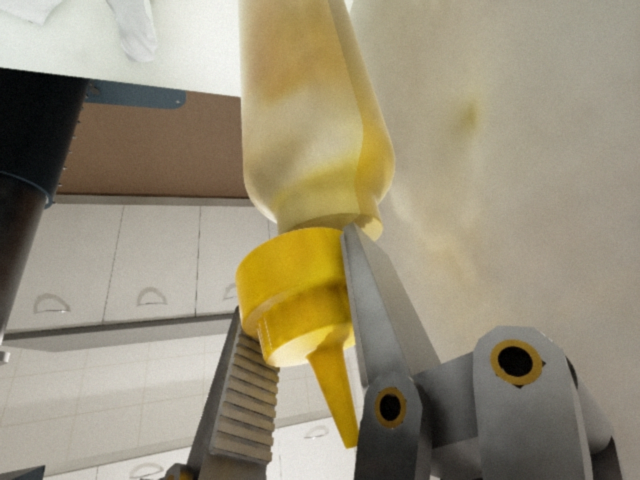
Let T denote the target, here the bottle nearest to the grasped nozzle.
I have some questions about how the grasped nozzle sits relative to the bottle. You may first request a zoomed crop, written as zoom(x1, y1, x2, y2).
zoom(110, 110, 480, 480)
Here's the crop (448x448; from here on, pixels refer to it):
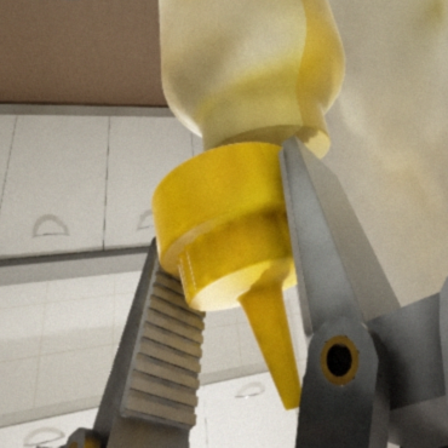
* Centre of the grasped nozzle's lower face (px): (229, 191)
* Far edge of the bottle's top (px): (268, 180)
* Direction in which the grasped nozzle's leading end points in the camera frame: [-0.30, -0.78, 0.56]
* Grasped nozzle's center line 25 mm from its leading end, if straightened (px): (237, 263)
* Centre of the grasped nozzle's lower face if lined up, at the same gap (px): (273, 190)
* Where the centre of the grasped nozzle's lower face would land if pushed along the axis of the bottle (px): (225, 157)
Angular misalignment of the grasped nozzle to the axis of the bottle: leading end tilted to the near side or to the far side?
Far side
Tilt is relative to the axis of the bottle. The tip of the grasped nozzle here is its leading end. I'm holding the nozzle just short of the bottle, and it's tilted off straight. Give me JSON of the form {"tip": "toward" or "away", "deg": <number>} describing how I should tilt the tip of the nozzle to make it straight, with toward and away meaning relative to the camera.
{"tip": "toward", "deg": 10}
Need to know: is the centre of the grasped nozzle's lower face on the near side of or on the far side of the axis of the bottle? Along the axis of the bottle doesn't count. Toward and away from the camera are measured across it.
Near side
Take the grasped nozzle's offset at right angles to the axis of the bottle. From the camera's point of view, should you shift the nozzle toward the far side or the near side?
The far side
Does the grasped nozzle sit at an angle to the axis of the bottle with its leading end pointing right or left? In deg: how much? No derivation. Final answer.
10° left
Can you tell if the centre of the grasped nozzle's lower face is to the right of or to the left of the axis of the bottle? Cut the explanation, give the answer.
Left
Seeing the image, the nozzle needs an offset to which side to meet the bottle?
The right
